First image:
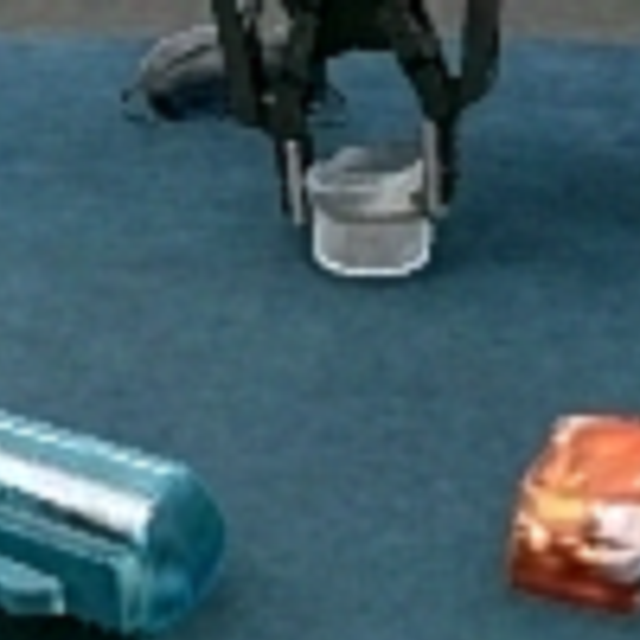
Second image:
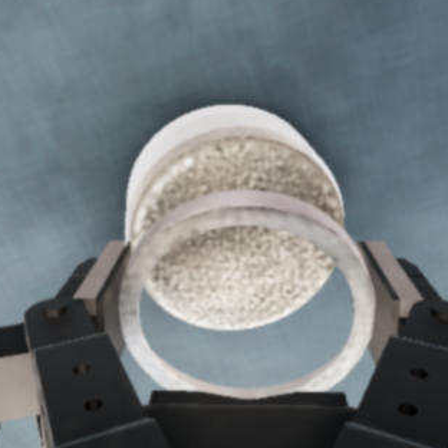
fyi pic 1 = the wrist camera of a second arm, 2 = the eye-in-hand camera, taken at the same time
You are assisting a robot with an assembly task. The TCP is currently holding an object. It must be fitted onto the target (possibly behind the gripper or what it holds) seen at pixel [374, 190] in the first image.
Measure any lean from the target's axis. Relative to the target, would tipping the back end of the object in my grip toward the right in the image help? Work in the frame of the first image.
Yes
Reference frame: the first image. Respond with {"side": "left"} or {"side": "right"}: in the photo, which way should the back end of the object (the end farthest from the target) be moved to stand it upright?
{"side": "right"}
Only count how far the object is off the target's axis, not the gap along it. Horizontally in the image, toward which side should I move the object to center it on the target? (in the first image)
The right.
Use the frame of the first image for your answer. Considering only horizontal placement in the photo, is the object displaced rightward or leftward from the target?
It's displaced leftward.
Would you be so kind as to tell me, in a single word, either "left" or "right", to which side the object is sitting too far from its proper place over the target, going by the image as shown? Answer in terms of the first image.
left
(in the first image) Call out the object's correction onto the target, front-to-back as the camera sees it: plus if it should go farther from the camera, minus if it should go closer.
+12.3 mm
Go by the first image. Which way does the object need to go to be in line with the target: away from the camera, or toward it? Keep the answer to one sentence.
It needs to go away from the camera.
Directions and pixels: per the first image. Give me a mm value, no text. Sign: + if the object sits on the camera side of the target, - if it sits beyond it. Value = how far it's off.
12.3
